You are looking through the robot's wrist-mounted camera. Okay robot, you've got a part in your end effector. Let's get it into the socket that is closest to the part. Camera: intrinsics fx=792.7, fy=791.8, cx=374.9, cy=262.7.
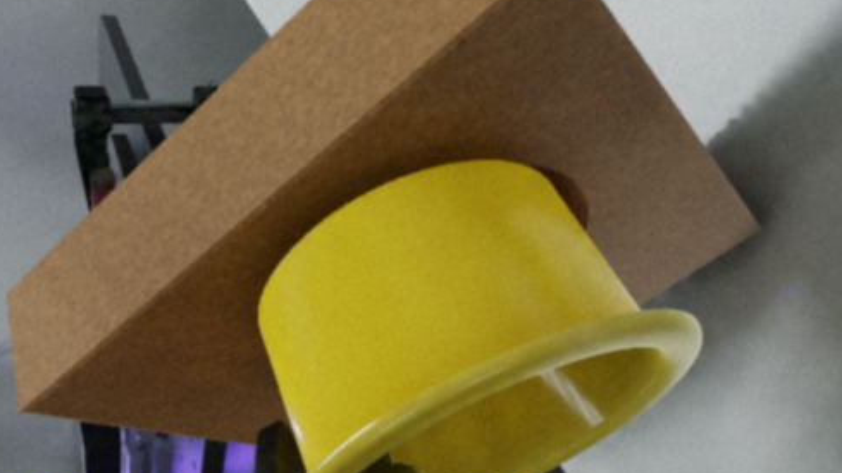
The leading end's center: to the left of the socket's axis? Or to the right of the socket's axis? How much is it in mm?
6.0 mm left
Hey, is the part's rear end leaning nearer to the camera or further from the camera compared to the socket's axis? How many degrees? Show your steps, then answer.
If it were straight, the part would be seen about 59° from end-on
It's seen about 63° from end-on
Its rear end leans 63 - 59 = 4° further from the camera, so its leading end points nearer to the camera
So: 4° further
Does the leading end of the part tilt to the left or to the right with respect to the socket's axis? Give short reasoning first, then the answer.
Leading end at (407, 262)
30 mm back along its center line: (466, 380)
If it were straight, that would be at (460, 379)
The difference has a component of 4.7 px to the right
At about 4.97 px/mm, that's 4.7 / 4.97 = 0.9 mm
Its rear end leans asin(0.9 / 30) = 2° that way, so its leading end points to the left
So: left
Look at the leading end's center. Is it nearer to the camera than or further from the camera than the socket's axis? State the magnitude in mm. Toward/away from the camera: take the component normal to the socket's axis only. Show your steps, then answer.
Leading end at (407, 262), socket at (442, 277)
Gap along the axis ≈ 4.0 mm
Pushed straight in, it lands at (401, 248)
Its miss has a component of 43.5 px nearer to the camera
Scale that way ≈ 2.2 px/mm
Offset = 43.5 / 2.2 = 19.8 mm
So: 19.8 mm nearer
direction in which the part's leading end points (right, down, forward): [-0.38, -0.79, 0.48]
